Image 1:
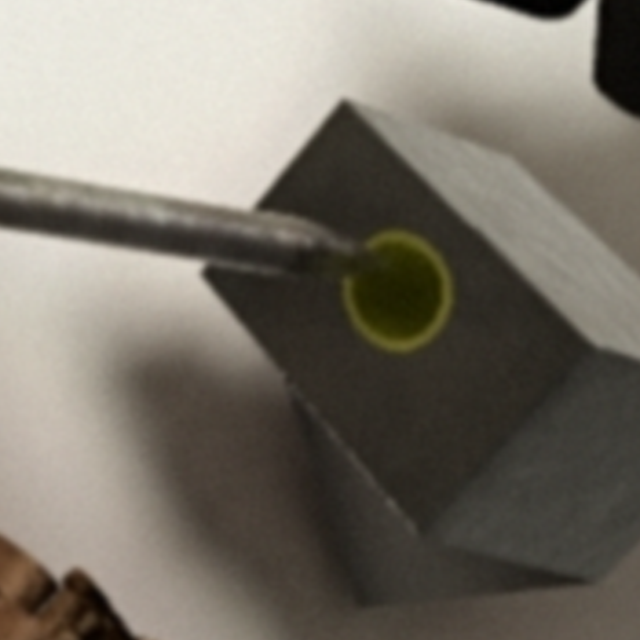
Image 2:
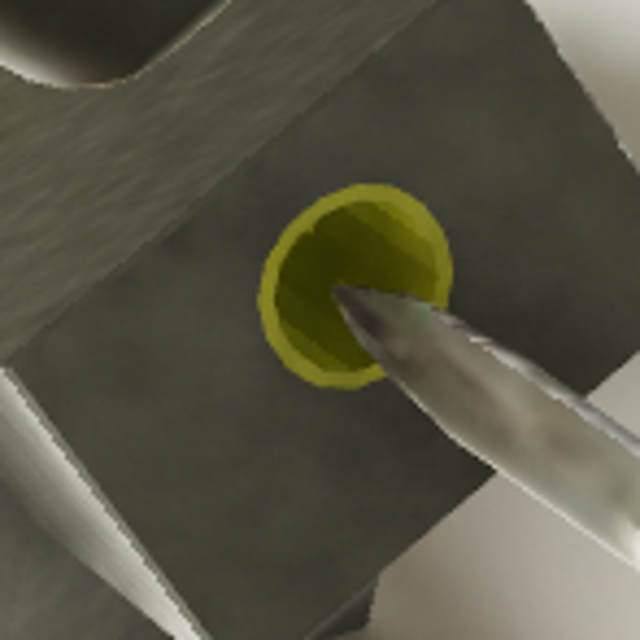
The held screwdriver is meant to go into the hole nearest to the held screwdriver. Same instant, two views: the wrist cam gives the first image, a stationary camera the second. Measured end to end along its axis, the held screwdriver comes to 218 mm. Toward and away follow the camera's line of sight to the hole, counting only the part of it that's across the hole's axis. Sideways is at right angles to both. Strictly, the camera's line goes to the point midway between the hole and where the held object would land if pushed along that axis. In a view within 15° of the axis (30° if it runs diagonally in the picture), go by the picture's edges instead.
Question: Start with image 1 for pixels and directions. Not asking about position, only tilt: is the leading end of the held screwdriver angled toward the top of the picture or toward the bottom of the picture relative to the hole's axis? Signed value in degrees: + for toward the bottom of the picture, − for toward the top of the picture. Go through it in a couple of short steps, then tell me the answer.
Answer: Leading end at (386, 262)
30 mm back along its center line: (165, 226)
If it were straight, that would be at (176, 195)
The difference has a component of 32.8 px toward the bottom of the picture
At about 10.82 px/mm, that's 32.8 / 10.82 = 3.0 mm
Its tail end leans asin(3.0 / 30) = 6° that way, so its leading end points toward the top of the picture
So: -6
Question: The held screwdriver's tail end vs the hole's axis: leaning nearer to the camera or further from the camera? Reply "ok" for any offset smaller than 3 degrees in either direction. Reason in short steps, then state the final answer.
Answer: If it were straight, the held screwdriver would be seen about 36° from end-on
It's seen about 37° from end-on
Its tail end leans 37 - 36 = 1° further from the camera, so its leading end points nearer to the camera
So: ok
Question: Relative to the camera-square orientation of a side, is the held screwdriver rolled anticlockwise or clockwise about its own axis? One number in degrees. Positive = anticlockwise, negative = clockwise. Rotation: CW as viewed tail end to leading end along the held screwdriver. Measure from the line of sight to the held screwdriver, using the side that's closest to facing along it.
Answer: -30
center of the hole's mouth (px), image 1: (396, 290)
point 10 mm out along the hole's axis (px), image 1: (329, 269)
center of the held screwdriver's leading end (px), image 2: (335, 290)
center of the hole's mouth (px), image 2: (356, 286)
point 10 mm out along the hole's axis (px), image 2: (439, 346)
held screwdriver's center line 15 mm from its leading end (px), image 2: (482, 393)
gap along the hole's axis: 1.9 mm
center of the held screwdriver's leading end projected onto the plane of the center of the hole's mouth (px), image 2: (319, 279)
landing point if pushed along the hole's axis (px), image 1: (398, 266)
